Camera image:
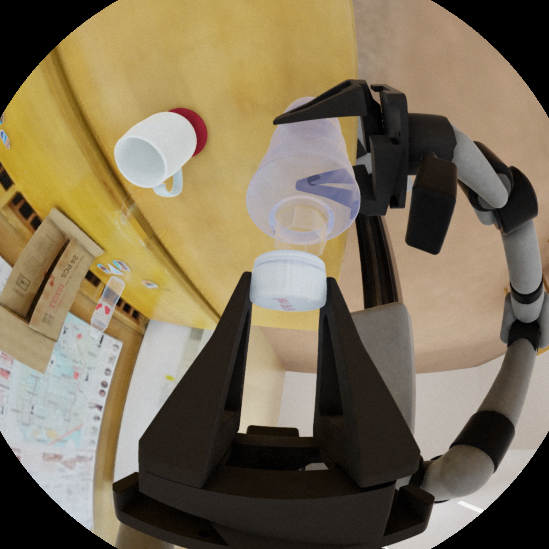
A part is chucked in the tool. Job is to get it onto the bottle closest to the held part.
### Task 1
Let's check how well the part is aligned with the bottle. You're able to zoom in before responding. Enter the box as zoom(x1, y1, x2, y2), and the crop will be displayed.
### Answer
zoom(230, 180, 380, 330)
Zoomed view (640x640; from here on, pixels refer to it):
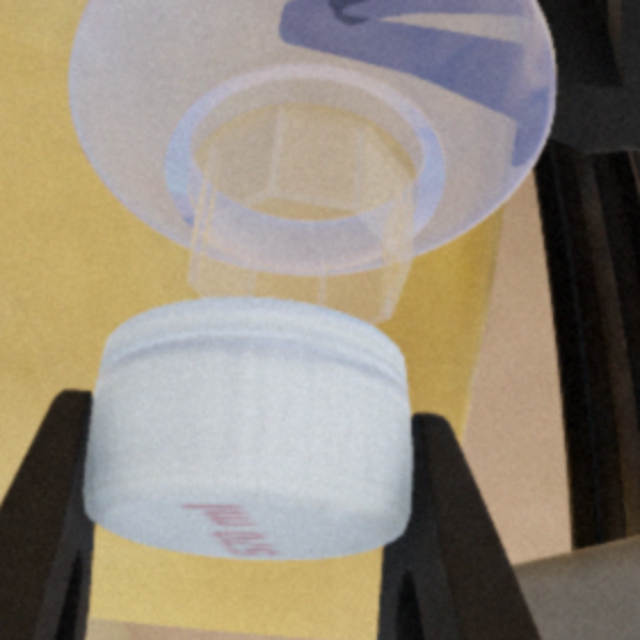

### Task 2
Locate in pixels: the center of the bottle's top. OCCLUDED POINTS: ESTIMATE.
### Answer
(296, 273)

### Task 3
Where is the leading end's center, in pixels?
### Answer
(254, 361)

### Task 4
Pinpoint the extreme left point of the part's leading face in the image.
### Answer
(104, 353)

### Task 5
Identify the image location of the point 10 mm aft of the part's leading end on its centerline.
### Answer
(249, 451)

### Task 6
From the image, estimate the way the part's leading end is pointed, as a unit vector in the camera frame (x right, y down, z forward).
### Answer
[0.08, -0.94, 0.34]

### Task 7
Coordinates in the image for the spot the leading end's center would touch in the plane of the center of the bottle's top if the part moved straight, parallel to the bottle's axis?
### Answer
(269, 251)

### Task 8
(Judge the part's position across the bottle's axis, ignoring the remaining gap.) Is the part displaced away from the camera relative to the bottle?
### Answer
No

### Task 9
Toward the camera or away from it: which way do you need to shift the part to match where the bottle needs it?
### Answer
Away

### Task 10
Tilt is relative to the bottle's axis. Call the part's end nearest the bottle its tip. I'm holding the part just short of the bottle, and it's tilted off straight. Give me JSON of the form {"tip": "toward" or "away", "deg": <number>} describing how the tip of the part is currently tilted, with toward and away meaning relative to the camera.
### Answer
{"tip": "toward", "deg": 14}

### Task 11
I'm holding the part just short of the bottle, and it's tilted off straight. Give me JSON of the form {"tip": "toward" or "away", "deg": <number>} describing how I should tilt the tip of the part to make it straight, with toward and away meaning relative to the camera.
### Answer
{"tip": "away", "deg": 14}

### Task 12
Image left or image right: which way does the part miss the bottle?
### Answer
Image left

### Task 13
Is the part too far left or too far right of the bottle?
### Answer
left
